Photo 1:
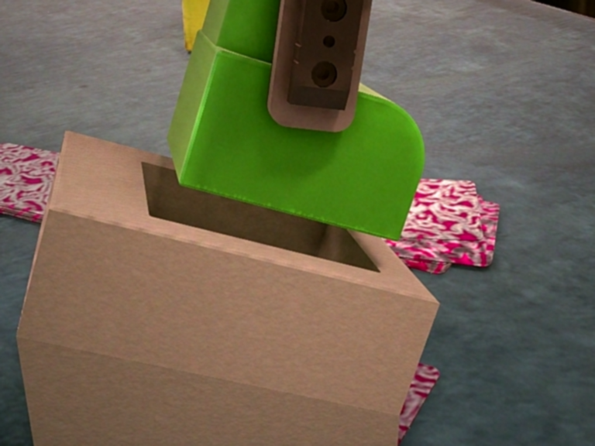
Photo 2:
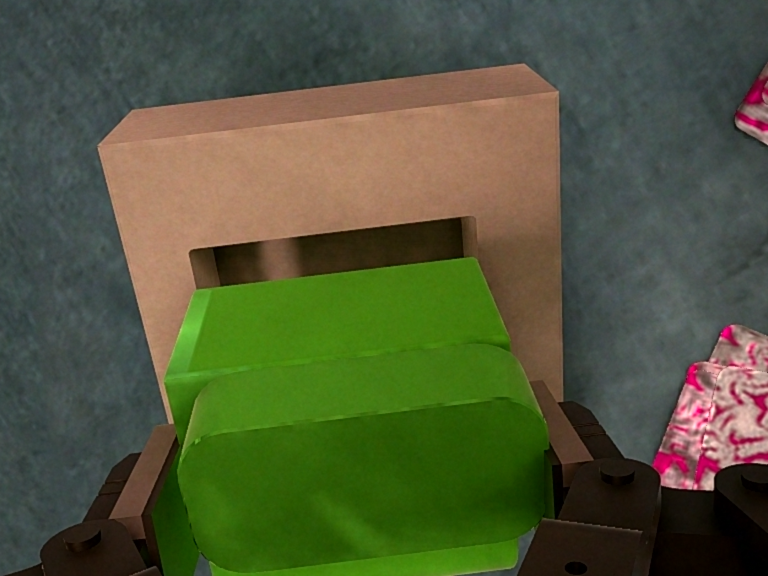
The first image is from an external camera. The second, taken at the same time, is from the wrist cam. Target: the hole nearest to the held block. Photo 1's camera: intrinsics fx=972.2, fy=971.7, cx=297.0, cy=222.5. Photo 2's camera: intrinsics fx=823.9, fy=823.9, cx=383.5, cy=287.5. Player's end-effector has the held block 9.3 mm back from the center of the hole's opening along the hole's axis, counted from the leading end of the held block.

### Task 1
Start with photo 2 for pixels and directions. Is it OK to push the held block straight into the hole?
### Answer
No. Shift the held block 4 mm nearer to the camera. Then guide it straight in.
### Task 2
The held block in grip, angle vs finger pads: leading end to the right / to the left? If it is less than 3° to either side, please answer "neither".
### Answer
neither
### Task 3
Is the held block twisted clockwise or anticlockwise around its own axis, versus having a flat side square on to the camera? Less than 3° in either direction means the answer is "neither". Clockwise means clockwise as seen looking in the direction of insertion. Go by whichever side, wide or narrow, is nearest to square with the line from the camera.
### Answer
Anticlockwise
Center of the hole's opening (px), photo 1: x=252, y=213
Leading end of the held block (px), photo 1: x=274, y=187
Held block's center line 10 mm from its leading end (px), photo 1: x=284, y=155
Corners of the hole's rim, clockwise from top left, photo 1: x=140, y=161, x=331, y=210, x=382, y=273, x=149, y=216
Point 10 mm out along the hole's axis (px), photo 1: x=262, y=181
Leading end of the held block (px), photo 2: x=352, y=396
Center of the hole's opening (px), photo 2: x=350, y=361
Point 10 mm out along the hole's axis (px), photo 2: x=351, y=383
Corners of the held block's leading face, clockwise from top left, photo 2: x=192, y=289, x=476, y=255, x=490, y=489, x=243, y=519
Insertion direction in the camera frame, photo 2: [-0.06, -0.42, 0.91]
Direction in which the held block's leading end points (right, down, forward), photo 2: [-0.06, -0.42, 0.90]
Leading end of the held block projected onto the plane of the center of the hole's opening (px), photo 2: x=351, y=375
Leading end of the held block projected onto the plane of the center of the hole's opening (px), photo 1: x=265, y=216
